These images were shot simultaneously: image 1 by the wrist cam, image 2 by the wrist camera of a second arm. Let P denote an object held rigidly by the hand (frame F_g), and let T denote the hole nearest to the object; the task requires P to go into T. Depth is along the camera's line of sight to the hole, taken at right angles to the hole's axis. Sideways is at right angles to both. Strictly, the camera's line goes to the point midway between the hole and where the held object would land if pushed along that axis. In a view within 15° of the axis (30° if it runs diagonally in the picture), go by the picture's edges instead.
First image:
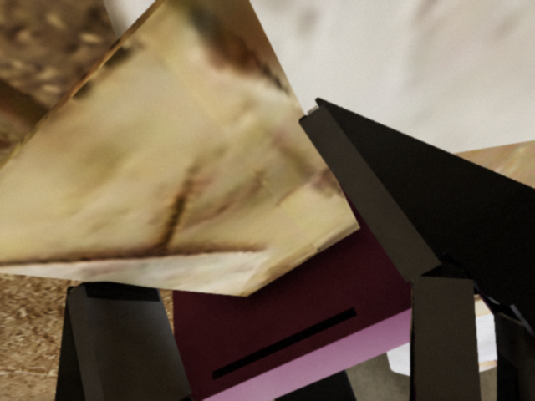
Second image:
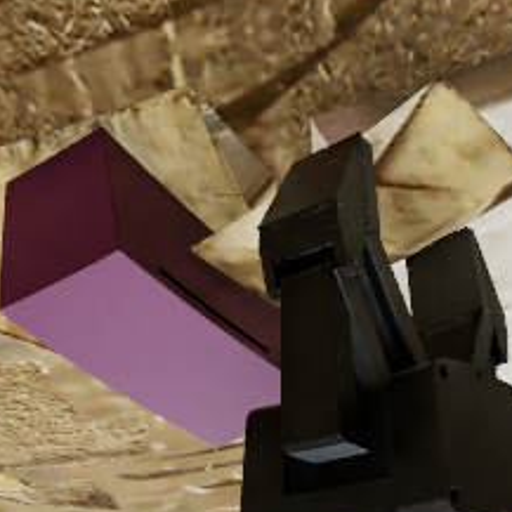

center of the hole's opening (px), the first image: (280, 345)
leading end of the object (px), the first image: (299, 262)
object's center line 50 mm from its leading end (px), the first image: (237, 231)
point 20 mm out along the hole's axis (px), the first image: (256, 334)
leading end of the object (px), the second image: (241, 283)
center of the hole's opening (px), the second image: (218, 315)
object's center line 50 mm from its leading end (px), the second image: (356, 223)
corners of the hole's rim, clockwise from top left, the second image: (157, 264), (269, 349), (271, 356), (158, 271)
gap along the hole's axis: 3.7 mm
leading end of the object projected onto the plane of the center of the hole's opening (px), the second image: (233, 288)
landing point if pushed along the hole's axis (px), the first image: (303, 265)
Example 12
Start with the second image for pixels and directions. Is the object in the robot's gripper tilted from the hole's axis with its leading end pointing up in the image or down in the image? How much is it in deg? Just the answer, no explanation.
up, 5°
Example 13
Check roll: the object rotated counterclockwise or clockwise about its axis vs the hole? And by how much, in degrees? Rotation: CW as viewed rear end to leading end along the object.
counterclockwise, 2°
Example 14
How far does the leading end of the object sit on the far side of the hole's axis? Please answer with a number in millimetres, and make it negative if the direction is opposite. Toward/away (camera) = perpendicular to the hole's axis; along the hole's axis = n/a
+34.1
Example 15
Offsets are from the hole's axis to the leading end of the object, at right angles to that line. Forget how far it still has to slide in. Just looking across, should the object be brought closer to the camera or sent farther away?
closer
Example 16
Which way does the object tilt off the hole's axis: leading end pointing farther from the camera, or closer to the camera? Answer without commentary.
farther
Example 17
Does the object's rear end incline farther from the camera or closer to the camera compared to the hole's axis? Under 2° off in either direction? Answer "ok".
closer
